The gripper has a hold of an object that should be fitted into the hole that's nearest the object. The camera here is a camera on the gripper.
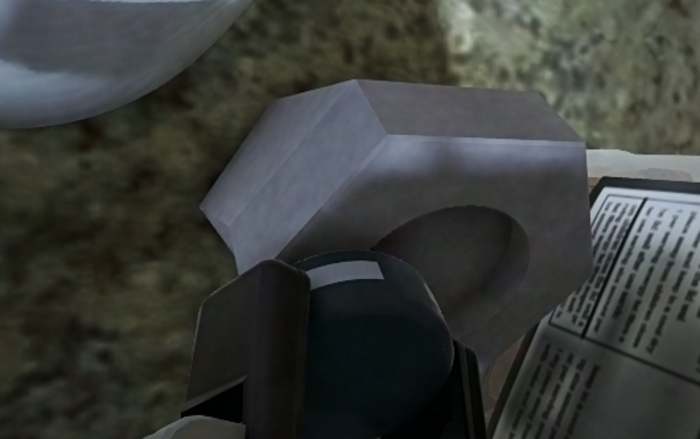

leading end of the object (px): [335, 328]
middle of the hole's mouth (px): [439, 284]
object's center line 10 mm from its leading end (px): [347, 368]
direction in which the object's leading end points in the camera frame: [-0.28, -0.59, 0.76]
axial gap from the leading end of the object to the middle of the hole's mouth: 0.0042 m
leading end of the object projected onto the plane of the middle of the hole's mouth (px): [330, 312]
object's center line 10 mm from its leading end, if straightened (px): [349, 369]

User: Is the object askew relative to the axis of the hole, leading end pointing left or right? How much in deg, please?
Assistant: right, 1°

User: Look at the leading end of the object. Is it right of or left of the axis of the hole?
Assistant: left

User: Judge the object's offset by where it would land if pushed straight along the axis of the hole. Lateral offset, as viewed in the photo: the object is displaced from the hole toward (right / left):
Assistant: Left

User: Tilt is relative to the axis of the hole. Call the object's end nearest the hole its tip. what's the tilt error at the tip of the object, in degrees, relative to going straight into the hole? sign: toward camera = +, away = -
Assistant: -4°

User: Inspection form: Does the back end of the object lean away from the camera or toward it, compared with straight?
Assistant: The back end leans 4° toward the camera.
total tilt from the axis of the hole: 4°
